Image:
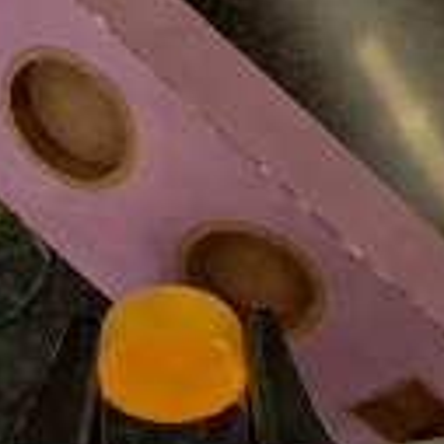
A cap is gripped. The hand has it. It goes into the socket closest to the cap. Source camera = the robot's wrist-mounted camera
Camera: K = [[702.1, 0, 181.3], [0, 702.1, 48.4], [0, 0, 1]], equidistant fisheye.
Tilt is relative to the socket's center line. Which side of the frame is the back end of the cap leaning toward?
Right
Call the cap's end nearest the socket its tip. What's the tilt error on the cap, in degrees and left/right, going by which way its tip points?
23° left
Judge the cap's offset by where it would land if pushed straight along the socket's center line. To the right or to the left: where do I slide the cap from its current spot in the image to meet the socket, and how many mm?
To the right, 9 mm
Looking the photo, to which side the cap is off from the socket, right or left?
Left
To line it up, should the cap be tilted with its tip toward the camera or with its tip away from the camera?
Tilt it 12° with its tip toward the camera.
